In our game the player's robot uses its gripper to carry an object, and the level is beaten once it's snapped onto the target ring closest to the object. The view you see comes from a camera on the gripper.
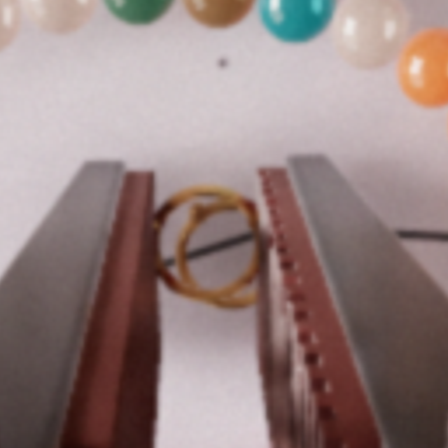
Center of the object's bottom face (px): [210, 239]
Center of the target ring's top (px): [229, 255]
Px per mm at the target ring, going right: 9.0
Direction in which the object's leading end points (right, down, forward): [0.00, -0.46, 0.89]
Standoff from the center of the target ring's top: 3 mm
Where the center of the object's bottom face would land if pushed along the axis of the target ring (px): [209, 230]
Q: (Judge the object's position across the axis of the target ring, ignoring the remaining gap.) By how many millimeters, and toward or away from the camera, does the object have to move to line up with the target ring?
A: 3 mm away from the camera.
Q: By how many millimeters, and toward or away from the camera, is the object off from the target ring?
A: 3 mm toward the camera.
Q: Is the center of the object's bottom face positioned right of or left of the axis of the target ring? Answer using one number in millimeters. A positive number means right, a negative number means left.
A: -2
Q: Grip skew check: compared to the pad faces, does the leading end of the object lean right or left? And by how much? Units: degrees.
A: Hard to tell from this view: probably between 5° left and 32° right. I'd look again from closer, or from another side.
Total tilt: 2°
